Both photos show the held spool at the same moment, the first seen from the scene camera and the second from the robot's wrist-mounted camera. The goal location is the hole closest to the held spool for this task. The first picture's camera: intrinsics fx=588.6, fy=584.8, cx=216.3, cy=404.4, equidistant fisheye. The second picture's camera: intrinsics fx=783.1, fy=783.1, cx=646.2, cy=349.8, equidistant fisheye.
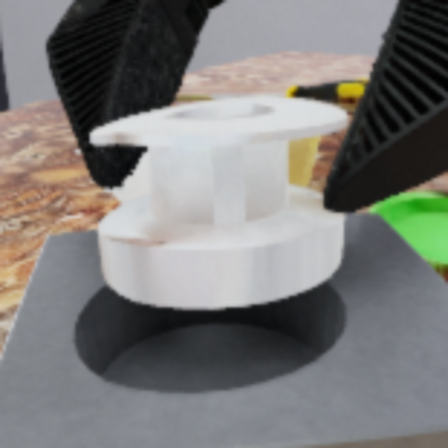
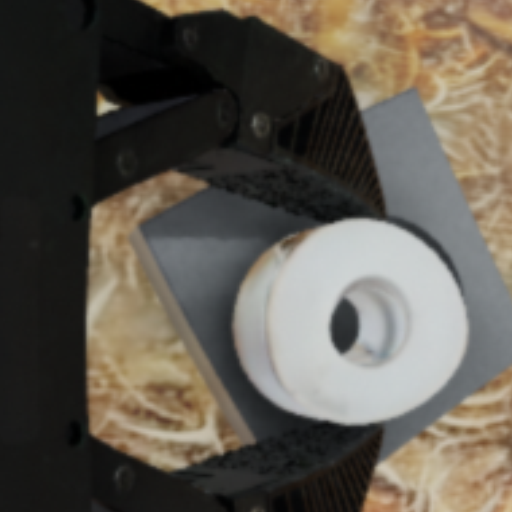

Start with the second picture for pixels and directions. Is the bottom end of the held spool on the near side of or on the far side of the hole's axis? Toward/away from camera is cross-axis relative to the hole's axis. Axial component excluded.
near side
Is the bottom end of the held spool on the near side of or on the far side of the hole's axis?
near side
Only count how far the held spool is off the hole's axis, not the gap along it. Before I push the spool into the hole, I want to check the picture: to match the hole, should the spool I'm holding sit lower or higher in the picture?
higher
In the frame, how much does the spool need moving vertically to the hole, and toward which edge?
5.4 mm, toward the top edge
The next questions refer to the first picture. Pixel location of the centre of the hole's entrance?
[205, 309]
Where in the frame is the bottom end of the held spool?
[217, 250]
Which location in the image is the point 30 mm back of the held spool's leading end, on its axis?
[213, 115]
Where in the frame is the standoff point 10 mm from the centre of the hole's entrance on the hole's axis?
[202, 262]
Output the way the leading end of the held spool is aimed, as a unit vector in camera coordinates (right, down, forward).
[0.03, 0.79, 0.61]
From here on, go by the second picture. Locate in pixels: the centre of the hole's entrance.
[384, 306]
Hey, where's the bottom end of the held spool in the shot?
[328, 326]
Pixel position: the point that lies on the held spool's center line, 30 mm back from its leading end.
[370, 326]
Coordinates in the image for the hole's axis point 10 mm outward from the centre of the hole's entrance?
[398, 306]
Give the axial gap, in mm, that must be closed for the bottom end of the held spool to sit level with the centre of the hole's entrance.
4.0 mm
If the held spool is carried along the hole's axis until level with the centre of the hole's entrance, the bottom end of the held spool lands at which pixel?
[323, 326]
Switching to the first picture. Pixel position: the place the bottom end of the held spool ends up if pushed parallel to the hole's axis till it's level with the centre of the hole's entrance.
[218, 267]
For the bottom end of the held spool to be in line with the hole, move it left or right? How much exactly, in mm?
left, 3.0 mm
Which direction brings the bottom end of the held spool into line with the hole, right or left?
left
